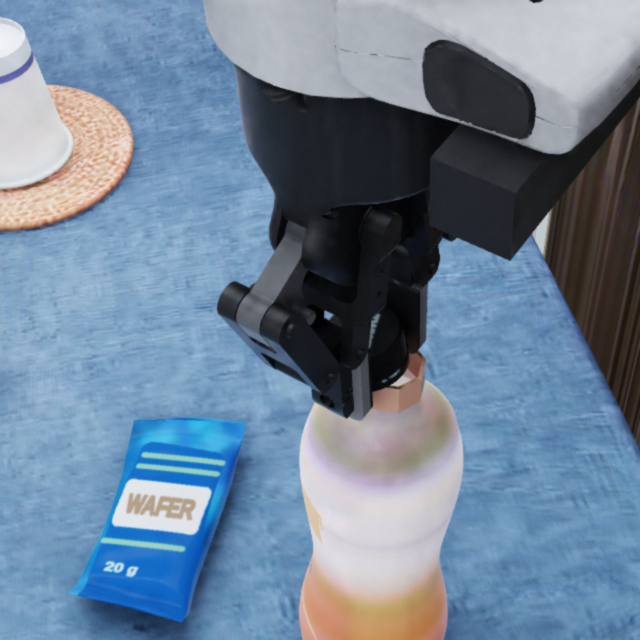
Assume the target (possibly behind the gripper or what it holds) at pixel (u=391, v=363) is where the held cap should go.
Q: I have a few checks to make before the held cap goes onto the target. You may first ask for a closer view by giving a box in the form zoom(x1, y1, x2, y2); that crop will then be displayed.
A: zoom(250, 270, 470, 490)
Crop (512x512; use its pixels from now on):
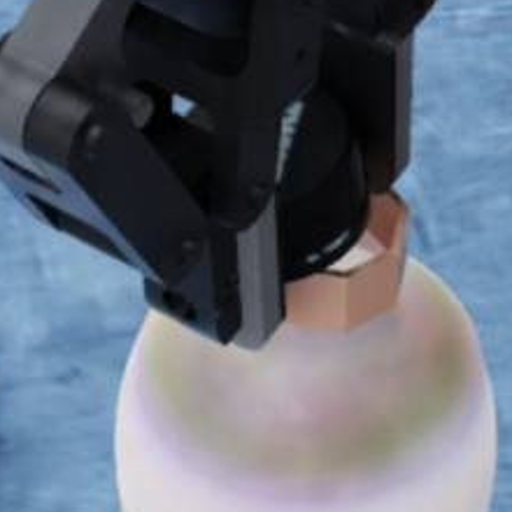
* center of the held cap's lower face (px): (274, 212)
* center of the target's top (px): (329, 217)
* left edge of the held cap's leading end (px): (176, 221)
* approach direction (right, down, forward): [0.01, 0.70, 0.71]
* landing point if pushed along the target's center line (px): (273, 227)

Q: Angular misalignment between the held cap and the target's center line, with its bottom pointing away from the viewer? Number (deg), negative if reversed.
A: -1

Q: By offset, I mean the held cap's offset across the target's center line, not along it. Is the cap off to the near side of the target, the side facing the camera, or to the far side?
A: near

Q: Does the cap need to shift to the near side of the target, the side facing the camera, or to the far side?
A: far

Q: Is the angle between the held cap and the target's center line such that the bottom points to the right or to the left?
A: right

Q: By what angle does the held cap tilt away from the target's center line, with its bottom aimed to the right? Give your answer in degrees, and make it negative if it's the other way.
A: +10

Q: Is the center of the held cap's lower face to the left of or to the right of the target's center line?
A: left

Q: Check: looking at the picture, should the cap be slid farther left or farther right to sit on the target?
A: Farther right
